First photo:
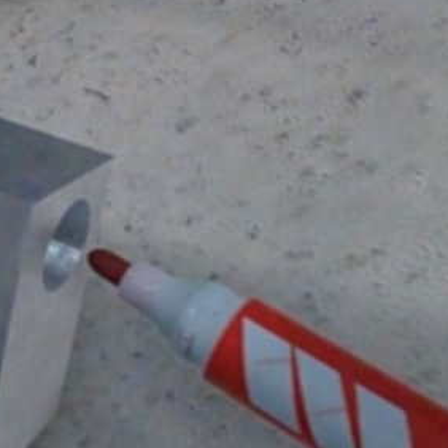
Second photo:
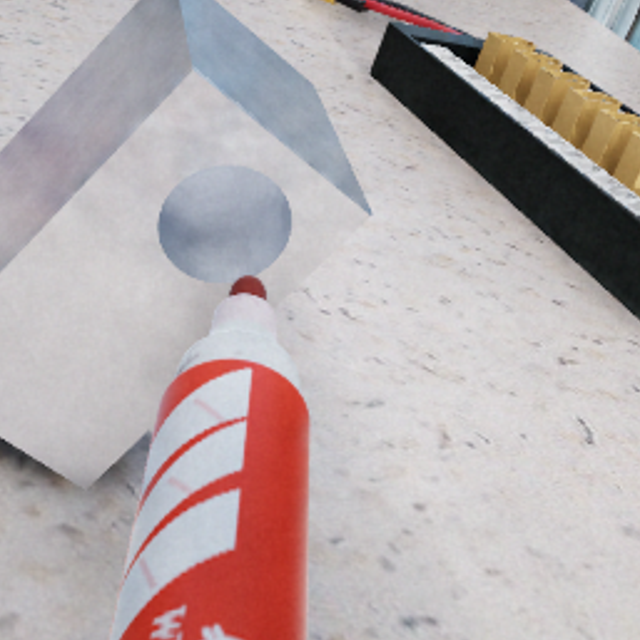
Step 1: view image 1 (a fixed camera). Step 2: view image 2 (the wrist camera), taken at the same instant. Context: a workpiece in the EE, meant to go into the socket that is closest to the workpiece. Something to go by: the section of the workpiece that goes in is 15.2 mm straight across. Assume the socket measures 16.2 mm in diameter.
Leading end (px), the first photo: (88, 253)
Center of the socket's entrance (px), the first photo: (67, 245)
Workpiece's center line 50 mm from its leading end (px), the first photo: (384, 434)
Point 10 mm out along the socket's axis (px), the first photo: (124, 268)
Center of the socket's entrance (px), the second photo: (225, 225)
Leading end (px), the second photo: (249, 281)
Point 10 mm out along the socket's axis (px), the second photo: (233, 268)
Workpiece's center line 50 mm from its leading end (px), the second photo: (212, 610)
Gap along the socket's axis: 1.4 mm
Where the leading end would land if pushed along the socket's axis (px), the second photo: (248, 275)
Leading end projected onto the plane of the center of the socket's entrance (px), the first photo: (81, 250)
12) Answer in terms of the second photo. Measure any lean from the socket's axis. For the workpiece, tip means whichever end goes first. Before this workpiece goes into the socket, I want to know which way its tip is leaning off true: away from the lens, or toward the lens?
Away from the lens
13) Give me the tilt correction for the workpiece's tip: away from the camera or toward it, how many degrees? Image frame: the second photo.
Toward the camera, 2°
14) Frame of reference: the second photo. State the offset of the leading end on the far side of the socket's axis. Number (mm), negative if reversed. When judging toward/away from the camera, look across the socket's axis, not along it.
7.5
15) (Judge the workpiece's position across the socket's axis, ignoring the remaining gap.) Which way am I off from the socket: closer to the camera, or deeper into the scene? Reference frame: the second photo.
Deeper into the scene.
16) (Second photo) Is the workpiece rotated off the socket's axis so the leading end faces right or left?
Right
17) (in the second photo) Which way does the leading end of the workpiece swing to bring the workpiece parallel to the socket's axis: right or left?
Left
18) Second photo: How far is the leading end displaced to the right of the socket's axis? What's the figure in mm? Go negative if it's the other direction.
1.5
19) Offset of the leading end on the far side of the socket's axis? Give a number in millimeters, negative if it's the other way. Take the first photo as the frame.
7.7
